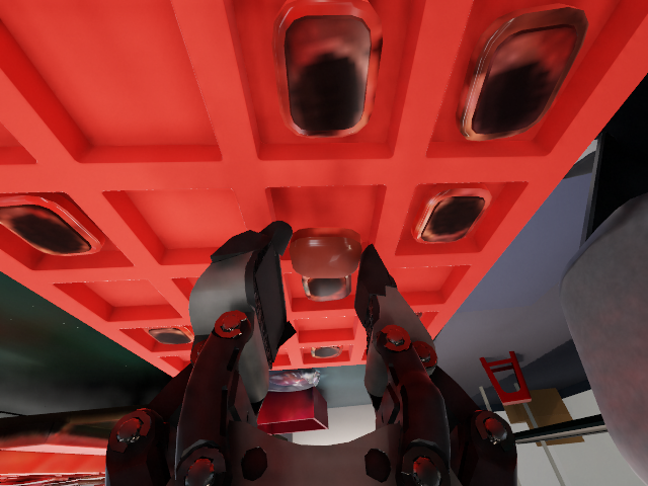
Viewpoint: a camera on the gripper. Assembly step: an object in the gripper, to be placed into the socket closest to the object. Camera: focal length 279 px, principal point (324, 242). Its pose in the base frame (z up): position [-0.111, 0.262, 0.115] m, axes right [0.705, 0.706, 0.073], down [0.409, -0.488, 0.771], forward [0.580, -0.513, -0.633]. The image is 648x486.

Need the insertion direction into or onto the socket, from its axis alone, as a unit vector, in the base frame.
[0.00, 0.00, -1.00]

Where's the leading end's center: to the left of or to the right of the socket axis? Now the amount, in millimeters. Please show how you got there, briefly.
Leading end at (325, 246), socket at (326, 228)
Gap along the axis ≈ 7.6 mm
Pushed straight in, it lands at (324, 234)
Its miss has a component of 3.4 px to the left
Scale that way ≈ 2.02 px/mm
Offset = 3.4 / 2.02 = 1.7 mm
=> left, 1.7 mm

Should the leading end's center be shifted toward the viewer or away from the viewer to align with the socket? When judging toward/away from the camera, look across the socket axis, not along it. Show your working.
Leading end at (325, 246), socket at (326, 228)
Gap along the axis ≈ 7.6 mm
Pushed straight in, it lands at (324, 234)
Its miss has a component of 6.4 px away from the viewer
Scale that way ≈ 1.34 px/mm
Offset = 6.4 / 1.34 = 4.8 mm
=> toward

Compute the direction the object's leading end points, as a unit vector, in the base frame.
[-0.06, 0.16, -0.99]

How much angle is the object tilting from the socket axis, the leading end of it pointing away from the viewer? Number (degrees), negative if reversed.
-8

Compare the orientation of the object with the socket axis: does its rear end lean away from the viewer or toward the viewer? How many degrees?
away, 8 deg

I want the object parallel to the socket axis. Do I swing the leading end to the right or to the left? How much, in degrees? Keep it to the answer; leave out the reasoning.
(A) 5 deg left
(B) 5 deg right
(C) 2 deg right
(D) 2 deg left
A

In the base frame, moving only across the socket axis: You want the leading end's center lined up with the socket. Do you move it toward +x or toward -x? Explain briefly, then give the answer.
Move to the right ≈ 1.7 mm, along [0.65, 0.76, 0.00]
Move away from the viewer ≈ -4.8 mm, along [0.76, -0.65, 0.00]
x: 1.7 × 0.65 + -4.8 × 0.76 = -2.5 mm
=> -x

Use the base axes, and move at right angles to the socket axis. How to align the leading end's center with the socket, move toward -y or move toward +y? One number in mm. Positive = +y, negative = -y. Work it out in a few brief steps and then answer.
Move to the right ≈ 1.7 mm, along [0.65, 0.76, 0.00]
Move away from the viewer ≈ -4.8 mm, along [0.76, -0.65, 0.00]
y: 1.7 × 0.76 + -4.8 × -0.65 = 4.4 mm
=> 4.4

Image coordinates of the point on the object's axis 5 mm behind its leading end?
(325, 255)

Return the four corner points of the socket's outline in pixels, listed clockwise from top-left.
(264, 188), (389, 182), (372, 257), (279, 262)

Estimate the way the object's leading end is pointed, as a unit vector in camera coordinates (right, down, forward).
[0.00, -0.86, 0.51]
